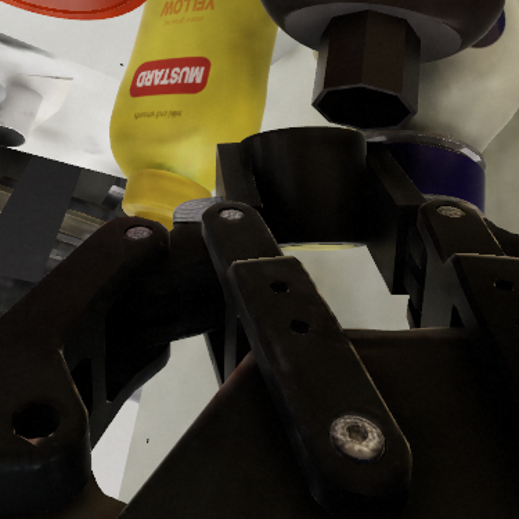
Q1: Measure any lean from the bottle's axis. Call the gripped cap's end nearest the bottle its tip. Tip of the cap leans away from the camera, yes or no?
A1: No
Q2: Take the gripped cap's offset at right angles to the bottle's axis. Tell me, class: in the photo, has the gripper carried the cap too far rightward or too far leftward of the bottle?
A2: It has carried it too far leftward.
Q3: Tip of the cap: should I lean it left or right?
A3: Right.
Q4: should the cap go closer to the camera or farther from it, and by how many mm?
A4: closer to the camera, 1.2 mm
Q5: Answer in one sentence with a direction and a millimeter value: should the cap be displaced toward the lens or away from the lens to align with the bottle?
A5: It should be displaced 1.2 mm toward the lens.
